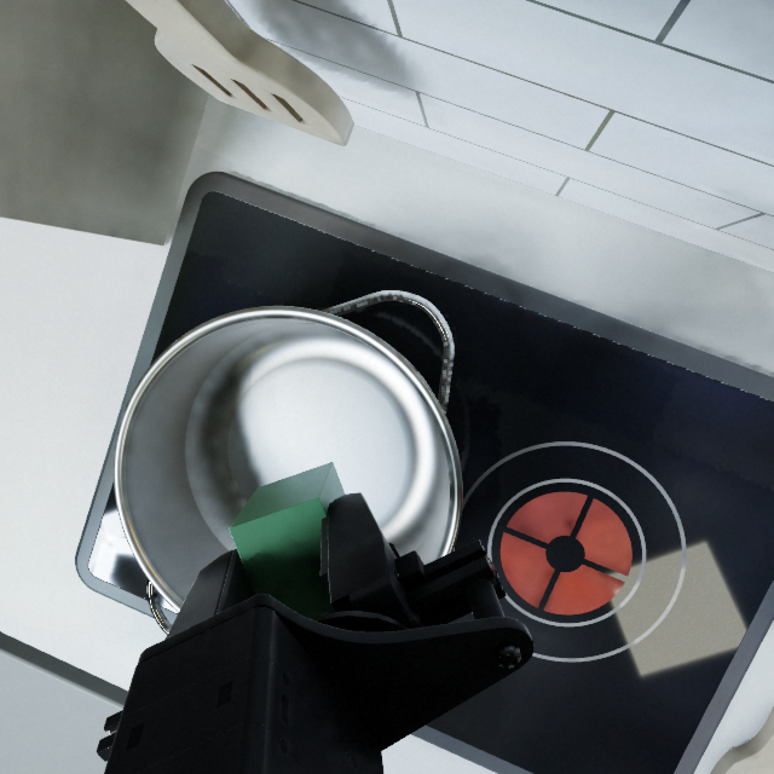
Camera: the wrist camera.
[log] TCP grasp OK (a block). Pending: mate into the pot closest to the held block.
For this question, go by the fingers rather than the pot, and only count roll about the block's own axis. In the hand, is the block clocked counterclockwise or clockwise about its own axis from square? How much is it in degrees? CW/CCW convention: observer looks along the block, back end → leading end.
clockwise, 8°
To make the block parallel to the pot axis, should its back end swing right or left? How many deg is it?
left, 7°
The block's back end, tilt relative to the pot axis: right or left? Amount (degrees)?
right, 7°
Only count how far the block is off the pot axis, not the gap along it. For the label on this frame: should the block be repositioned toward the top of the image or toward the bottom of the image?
Top
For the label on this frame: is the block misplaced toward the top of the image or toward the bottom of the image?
Bottom
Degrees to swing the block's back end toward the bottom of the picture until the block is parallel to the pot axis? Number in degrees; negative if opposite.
-1
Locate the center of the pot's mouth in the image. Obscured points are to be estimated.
(280, 487)
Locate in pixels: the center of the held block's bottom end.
(316, 529)
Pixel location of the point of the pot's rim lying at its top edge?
(276, 315)
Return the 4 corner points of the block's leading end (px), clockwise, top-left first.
(257, 487), (332, 461), (374, 570), (300, 595)
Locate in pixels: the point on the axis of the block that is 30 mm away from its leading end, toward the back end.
(302, 568)
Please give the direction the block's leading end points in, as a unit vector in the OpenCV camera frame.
[0.02, -0.15, 0.99]
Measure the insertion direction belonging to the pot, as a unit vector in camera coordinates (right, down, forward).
[0.15, -0.12, 0.98]
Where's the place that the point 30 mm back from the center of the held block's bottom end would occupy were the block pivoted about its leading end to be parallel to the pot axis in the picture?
(288, 565)
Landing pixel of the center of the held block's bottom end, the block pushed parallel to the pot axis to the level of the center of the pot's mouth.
(322, 521)
